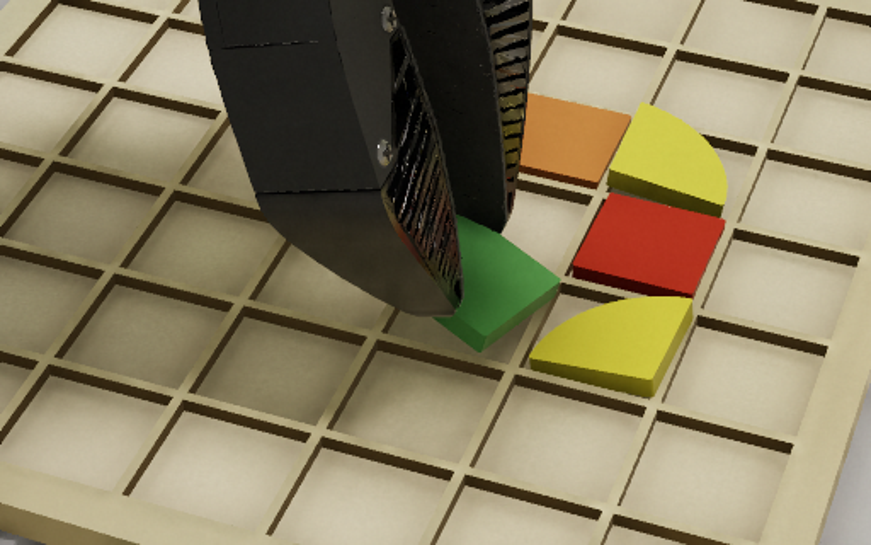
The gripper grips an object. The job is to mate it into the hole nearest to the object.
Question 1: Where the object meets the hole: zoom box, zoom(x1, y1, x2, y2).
zoom(290, 160, 600, 470)
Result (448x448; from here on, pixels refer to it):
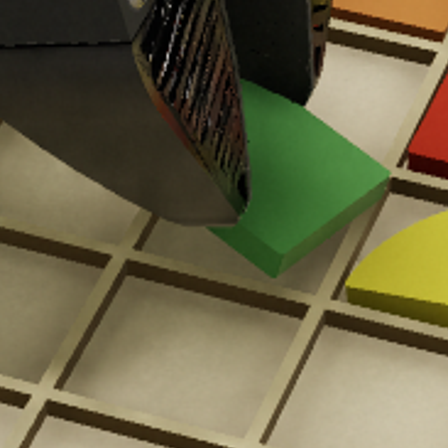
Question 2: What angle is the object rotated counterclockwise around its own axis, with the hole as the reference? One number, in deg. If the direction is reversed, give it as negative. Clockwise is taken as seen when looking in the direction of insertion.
-19
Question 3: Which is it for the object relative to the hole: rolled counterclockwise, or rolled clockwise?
clockwise
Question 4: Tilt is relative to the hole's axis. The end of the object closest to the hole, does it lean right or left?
It leans left.
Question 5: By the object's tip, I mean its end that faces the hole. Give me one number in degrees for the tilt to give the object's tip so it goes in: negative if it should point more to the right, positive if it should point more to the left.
-13°
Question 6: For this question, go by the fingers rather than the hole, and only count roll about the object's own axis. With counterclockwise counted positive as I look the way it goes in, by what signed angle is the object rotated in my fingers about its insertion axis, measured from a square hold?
-18°
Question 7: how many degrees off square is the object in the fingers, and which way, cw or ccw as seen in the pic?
18° cw
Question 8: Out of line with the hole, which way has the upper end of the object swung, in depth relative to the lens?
Toward the lens
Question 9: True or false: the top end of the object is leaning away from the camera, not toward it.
False
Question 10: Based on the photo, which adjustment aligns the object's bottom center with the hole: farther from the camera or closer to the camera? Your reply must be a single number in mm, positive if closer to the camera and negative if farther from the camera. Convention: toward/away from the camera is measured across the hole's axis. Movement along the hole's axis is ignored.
0
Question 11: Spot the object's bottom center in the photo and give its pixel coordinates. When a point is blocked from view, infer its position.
(259, 184)
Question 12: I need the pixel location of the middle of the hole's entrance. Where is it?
(256, 210)
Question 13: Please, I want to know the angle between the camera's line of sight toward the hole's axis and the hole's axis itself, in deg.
49 degrees
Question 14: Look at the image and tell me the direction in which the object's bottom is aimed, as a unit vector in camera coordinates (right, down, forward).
[-0.23, 0.70, 0.67]
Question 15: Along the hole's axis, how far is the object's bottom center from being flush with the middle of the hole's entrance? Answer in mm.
5 mm
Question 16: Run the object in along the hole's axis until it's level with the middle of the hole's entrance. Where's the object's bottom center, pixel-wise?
(259, 212)
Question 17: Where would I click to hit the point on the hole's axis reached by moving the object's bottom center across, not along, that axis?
(256, 182)
